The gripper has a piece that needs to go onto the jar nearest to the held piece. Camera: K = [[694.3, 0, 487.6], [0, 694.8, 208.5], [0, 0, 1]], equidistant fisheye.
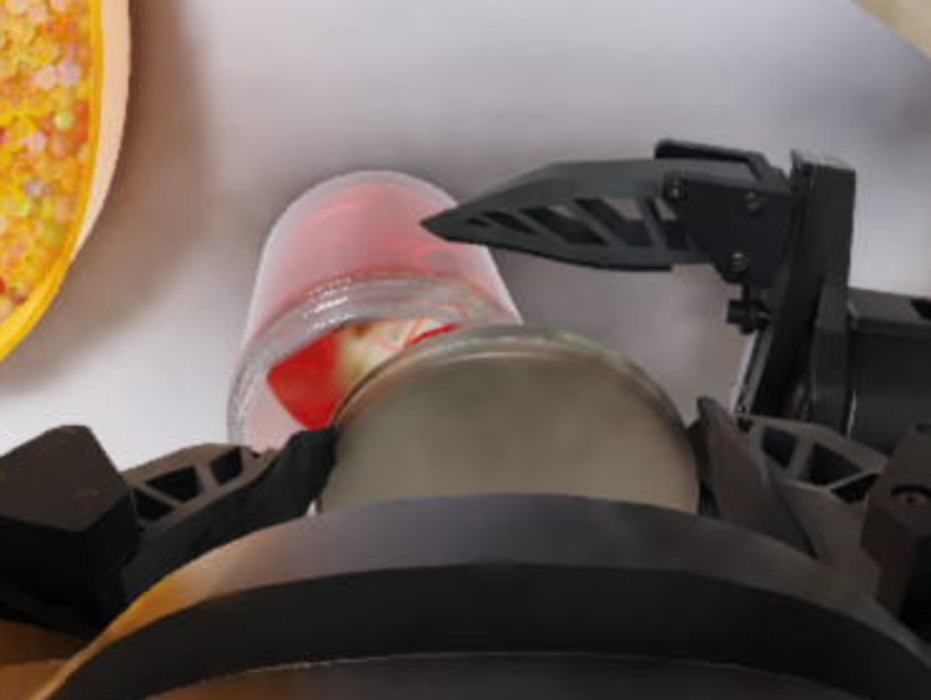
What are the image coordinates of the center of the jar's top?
(396, 454)
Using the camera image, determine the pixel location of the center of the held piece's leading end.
(506, 497)
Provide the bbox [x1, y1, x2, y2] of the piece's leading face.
[318, 323, 694, 625]
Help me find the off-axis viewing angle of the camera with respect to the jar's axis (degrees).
41.2°
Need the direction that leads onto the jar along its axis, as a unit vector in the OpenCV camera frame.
[-0.20, -0.36, 0.91]
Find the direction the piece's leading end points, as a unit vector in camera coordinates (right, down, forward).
[0.02, -0.21, 0.98]
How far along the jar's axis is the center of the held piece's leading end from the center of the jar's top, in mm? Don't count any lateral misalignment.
19.3 mm
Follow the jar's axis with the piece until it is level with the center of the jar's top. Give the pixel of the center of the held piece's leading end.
(489, 443)
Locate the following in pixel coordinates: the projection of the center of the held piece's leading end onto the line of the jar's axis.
(404, 510)
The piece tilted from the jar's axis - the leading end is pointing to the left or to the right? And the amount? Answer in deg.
right, 11.2°
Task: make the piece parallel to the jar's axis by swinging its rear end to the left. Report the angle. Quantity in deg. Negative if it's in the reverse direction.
-11.2
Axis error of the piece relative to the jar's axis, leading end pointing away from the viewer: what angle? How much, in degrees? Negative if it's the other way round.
10.9
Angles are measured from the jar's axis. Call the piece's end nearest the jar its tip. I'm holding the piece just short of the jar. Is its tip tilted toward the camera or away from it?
Away from the camera.
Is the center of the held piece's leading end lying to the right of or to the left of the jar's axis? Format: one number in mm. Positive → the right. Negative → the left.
22.7
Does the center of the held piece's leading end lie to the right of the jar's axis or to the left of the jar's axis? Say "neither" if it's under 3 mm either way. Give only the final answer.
right
